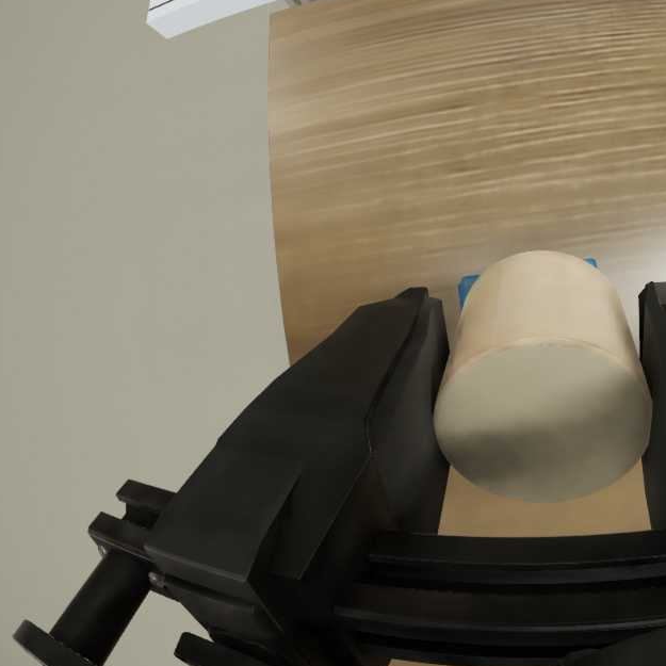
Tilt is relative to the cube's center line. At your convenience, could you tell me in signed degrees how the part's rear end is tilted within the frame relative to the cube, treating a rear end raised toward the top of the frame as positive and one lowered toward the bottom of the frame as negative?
-26.0°

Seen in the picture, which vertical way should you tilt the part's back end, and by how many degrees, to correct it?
Up, 26.0°

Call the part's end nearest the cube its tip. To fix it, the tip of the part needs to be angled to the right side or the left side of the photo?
It needs to be angled to the left side.

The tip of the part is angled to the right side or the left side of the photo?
It is angled to the right side.

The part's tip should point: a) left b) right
a

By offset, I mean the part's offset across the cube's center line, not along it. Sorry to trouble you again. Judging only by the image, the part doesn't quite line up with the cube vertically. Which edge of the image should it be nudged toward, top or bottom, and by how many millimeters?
Bottom, 3 mm

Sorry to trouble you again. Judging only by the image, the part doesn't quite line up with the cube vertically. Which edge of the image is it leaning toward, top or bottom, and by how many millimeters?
Top, 3 mm

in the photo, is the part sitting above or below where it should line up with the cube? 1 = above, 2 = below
1
